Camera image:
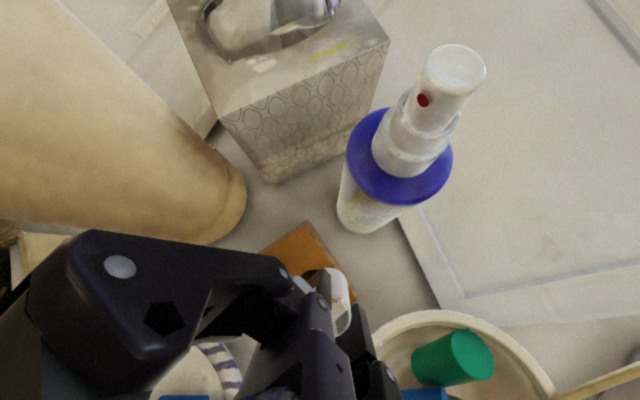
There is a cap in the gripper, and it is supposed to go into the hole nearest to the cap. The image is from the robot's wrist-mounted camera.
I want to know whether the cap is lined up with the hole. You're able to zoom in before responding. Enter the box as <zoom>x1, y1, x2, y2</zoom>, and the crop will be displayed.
<zoom>260, 210, 390, 340</zoom>
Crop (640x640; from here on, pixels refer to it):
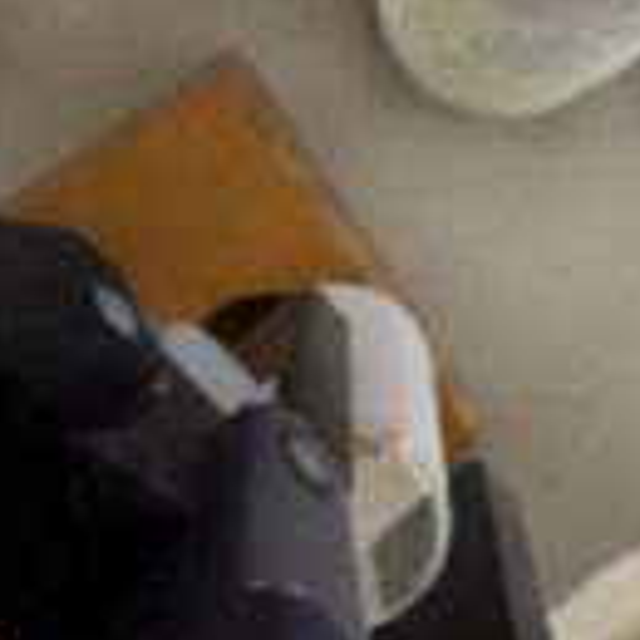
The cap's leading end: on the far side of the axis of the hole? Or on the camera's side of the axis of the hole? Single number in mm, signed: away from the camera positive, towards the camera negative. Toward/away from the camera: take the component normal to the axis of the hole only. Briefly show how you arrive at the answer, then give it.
Leading end at [339, 372], hole at [271, 383]
Gap along the axis ≈ 8.2 mm
Pushed straight in, it lands at [338, 346]
Its miss has a component of 37.2 px towards the camera
Scale that way ≈ 7.27 px/mm
Offset = 37.2 / 7.27 = 5.1 mm
Final answer: -5.1
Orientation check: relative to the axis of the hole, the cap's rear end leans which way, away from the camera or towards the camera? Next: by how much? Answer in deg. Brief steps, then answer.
If it were straight, the cap would be seen about 24° from end-on
It's seen about 22° from end-on
Its rear end leans 24 - 22 = 2° towards the camera, so its leading end points away from the camera
Final answer: 2° towards
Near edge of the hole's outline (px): [271, 293]
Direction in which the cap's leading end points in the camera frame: [0.04, -0.05, 1.00]
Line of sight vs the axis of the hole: 24°
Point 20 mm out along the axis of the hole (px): [266, 458]
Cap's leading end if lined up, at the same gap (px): [269, 411]
